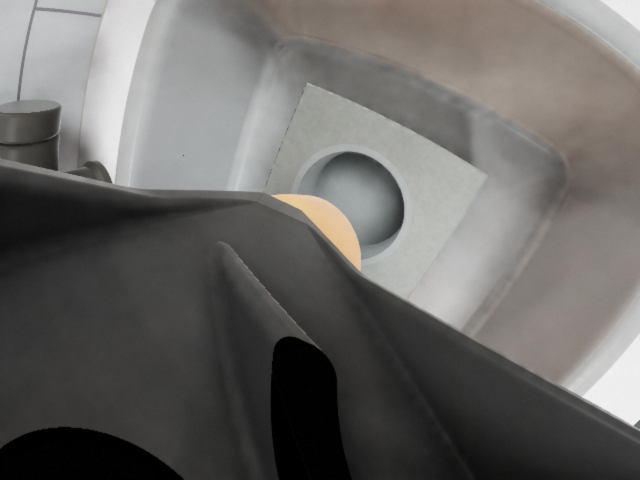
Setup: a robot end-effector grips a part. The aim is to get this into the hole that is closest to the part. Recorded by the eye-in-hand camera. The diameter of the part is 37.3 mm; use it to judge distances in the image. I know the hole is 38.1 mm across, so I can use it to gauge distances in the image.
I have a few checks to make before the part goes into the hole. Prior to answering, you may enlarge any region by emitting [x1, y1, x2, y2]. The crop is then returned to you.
[190, 100, 500, 410]
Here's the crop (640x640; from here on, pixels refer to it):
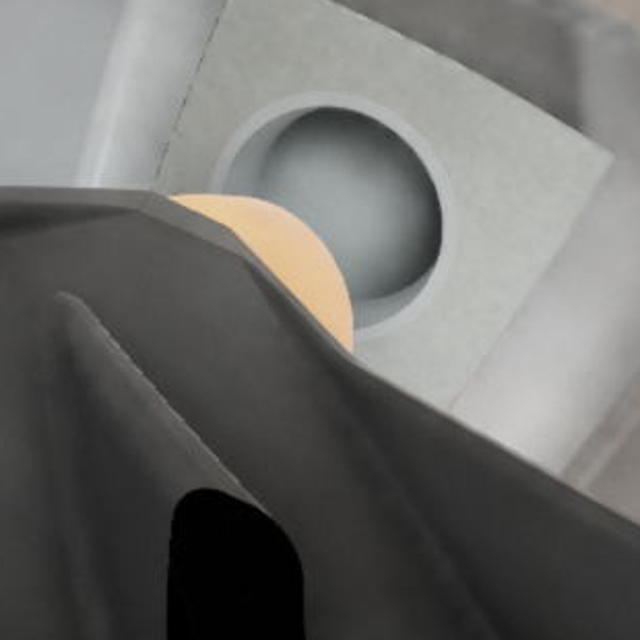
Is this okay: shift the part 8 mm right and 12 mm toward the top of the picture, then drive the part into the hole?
No. Tilt the part's back end 4° right and 11° toward the bottom of the picture, pivoting on its leading end. Then make that move, and guide it straight in.
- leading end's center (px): (235,322)
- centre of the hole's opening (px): (325,223)
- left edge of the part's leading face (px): (136,304)
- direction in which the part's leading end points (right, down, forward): [0.43, -0.11, 0.89]
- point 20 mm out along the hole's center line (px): (282,255)
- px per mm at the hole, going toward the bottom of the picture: 6.0
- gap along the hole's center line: 18 mm
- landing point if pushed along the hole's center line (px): (278,286)
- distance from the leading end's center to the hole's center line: 14 mm
